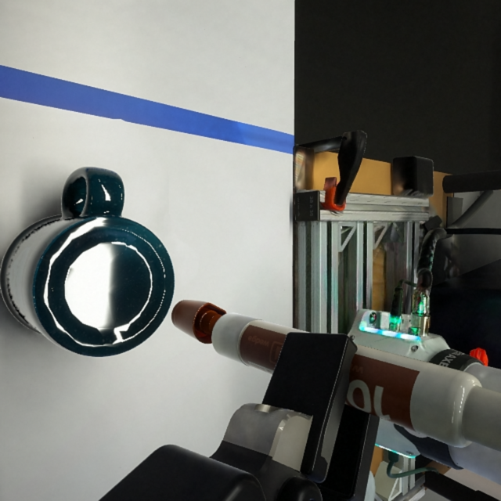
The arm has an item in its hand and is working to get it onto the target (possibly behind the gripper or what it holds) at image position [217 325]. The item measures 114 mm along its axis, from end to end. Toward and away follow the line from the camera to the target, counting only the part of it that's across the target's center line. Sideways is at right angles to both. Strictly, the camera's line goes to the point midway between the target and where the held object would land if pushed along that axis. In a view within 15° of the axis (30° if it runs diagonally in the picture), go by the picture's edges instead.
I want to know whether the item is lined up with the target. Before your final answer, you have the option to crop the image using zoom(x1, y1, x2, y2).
zoom(170, 280, 270, 380)
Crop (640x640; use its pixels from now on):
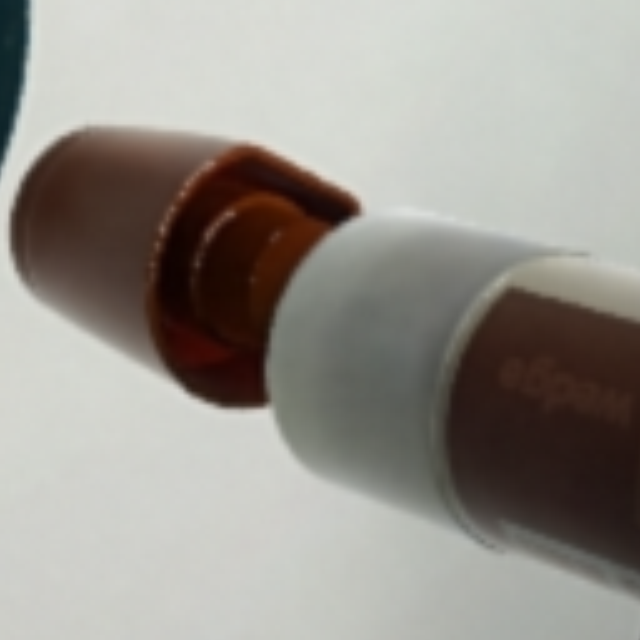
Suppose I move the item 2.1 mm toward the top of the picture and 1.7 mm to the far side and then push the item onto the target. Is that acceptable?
Yes. It's already straight, so go ahead.
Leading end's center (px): (378, 347)
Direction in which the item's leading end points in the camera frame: [-0.65, -0.04, 0.76]
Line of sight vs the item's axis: 40°
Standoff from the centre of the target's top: 11.5 mm
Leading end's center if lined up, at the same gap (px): (408, 321)
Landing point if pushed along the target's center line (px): (276, 313)
